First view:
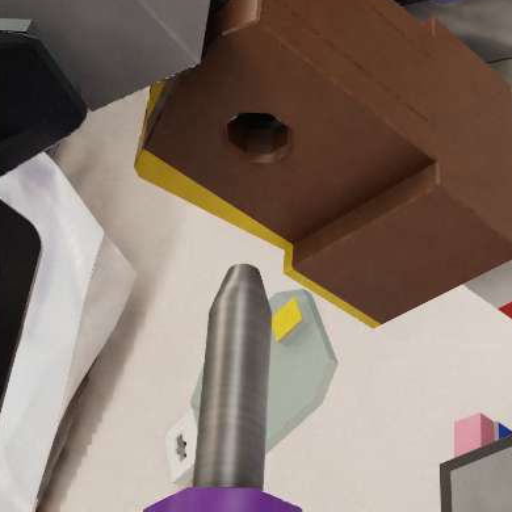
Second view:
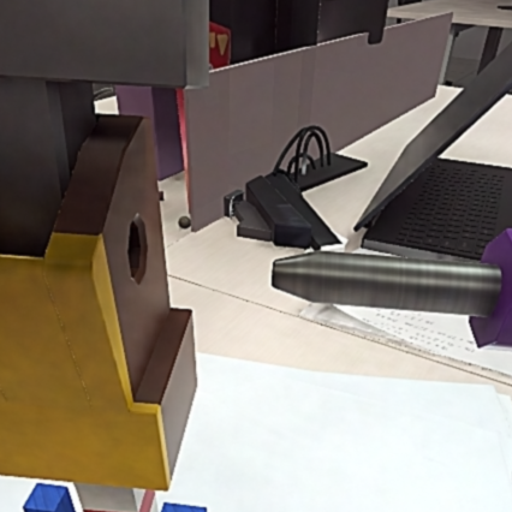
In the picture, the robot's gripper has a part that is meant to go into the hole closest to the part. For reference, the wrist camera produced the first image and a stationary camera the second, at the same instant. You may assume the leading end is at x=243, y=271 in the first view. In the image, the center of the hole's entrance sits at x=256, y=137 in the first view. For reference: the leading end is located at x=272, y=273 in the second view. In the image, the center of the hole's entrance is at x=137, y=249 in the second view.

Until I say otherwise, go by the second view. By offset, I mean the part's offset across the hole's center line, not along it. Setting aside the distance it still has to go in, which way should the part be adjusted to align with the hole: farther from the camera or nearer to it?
Farther

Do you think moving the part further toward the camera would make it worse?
Yes

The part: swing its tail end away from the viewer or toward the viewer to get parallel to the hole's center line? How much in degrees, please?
toward, 1.5 degrees

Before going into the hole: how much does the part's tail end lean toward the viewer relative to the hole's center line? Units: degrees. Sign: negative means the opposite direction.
-1.5

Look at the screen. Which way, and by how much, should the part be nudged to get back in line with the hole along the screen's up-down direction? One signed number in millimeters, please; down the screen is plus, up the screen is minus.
-2 mm

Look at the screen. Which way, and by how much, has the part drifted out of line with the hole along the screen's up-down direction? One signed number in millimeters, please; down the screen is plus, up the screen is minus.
+2 mm

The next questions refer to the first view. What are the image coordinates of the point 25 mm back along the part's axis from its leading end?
x=229, y=473

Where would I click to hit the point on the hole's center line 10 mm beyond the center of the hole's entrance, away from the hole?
x=250, y=199

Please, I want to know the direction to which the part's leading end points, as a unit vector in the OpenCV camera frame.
[-0.02, -0.76, 0.65]

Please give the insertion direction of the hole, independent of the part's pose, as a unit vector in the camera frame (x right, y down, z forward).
[0.00, -0.76, 0.65]

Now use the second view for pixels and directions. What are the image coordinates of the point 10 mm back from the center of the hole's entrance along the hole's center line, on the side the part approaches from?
x=208, y=255

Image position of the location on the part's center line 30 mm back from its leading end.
x=490, y=291

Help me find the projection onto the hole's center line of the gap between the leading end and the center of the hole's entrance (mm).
19 mm

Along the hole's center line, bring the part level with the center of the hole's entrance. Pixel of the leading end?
x=136, y=263

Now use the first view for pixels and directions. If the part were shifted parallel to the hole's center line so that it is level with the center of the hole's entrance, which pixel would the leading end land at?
x=256, y=148
